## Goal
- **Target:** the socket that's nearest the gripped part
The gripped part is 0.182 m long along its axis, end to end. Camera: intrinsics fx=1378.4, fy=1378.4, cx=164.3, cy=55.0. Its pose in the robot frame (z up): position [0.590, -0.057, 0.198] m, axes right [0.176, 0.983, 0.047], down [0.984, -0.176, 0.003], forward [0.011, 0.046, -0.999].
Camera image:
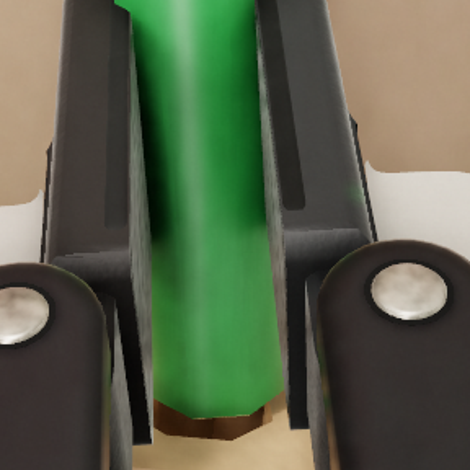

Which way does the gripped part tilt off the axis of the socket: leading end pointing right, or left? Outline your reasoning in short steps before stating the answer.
Leading end at (217, 377)
30 mm back along its center line: (199, 109)
If it were straight, that would be at (254, 97)
The difference has a component of 52.0 px left
At about 10.53 px/mm, that's 52.0 / 10.53 = 4.9 mm
Its tail end leans asin(4.9 / 30) = 9° that way, so its leading end points right
So: Right
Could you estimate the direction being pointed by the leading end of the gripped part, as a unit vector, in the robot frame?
[0.93, -0.08, -0.37]
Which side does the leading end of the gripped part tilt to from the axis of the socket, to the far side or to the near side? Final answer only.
Far side
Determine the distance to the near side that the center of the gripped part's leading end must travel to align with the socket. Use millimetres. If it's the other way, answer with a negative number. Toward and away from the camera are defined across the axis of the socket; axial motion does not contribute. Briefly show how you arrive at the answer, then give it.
Leading end at (217, 377), socket at (195, 398)
Gap along the axis ≈ 2.2 mm
Pushed straight in, it lands at (214, 396)
Its miss has a component of 4.4 px to the far side
Scale that way ≈ 4.83 px/mm
Offset = 4.4 / 4.83 = 0.9 mm
So: 0.9
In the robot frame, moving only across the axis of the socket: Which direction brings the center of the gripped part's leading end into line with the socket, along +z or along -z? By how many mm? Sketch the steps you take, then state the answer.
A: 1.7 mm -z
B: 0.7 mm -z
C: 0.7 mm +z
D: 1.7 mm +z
Move right ≈ -1.9 mm, along [0.30, 0.95, 0.11]
Move to the far side ≈ -0.9 mm, along [-0.22, 0.18, -0.96]
z: -1.9 × 0.11 + -0.9 × -0.96 = 0.7 mm
So: C
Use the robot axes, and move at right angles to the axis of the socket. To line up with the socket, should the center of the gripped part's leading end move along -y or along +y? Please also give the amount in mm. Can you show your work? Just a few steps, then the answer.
Move right ≈ -1.9 mm, along [0.30, 0.95, 0.11]
Move to the far side ≈ -0.9 mm, along [-0.22, 0.18, -0.96]
y: -1.9 × 0.95 + -0.9 × 0.18 = -2.0 mm
So: -y, 2.0 mm
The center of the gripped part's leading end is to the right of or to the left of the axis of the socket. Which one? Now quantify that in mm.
Right, 1.9 mm
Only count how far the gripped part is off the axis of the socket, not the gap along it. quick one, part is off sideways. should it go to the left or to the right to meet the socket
to the left
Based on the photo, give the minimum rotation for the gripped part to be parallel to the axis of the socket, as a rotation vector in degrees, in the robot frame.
[-4, -6, -10]
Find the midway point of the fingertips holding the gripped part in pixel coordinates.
(197, 58)
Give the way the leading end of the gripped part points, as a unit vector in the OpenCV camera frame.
[0.07, 0.92, 0.38]
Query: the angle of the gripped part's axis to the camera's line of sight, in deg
55 degrees
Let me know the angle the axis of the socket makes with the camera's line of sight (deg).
61 degrees
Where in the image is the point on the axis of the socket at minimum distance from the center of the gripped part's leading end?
(198, 378)
